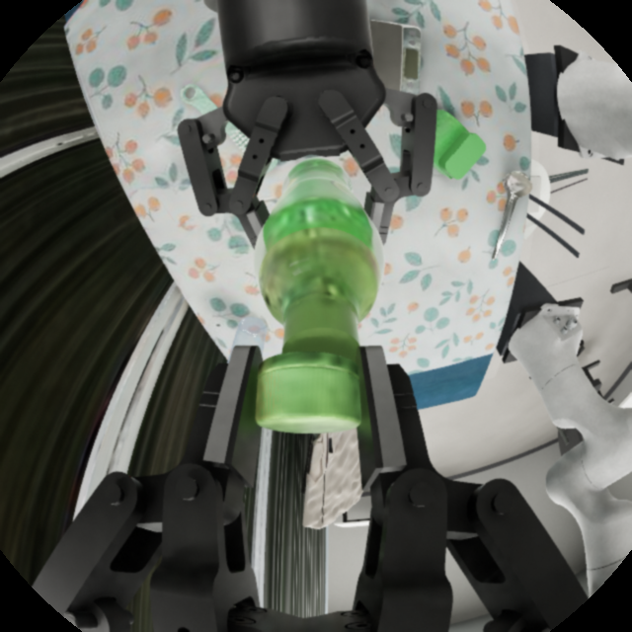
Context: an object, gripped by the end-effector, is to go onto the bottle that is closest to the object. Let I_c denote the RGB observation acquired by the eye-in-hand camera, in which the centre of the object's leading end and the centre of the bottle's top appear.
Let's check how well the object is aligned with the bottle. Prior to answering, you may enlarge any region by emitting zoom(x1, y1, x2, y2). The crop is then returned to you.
zoom(210, 270, 410, 470)
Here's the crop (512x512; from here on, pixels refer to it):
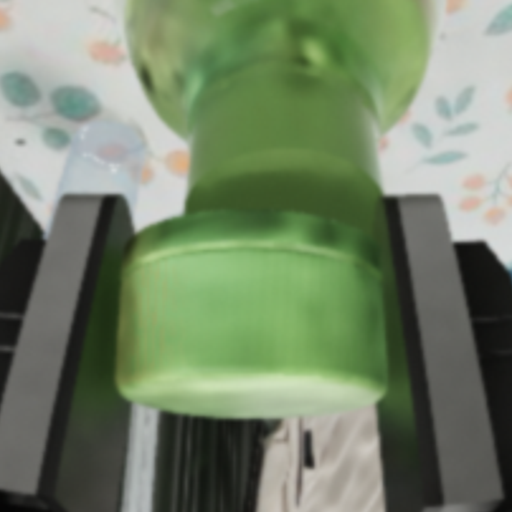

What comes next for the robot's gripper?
Swing the object's rear end 15.9° towards the camera, pivoting on its leading end. Move the object 3.9 mm right. Then push it straight on.
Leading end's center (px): (252, 262)
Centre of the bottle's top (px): (285, 221)
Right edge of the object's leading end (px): (381, 261)
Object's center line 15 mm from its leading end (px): (251, 386)
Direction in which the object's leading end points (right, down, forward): [0.00, -0.84, 0.54]
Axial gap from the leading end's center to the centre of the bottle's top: 6.1 mm
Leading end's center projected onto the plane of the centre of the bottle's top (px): (253, 222)
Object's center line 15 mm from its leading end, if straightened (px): (249, 374)
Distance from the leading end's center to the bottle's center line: 3.9 mm
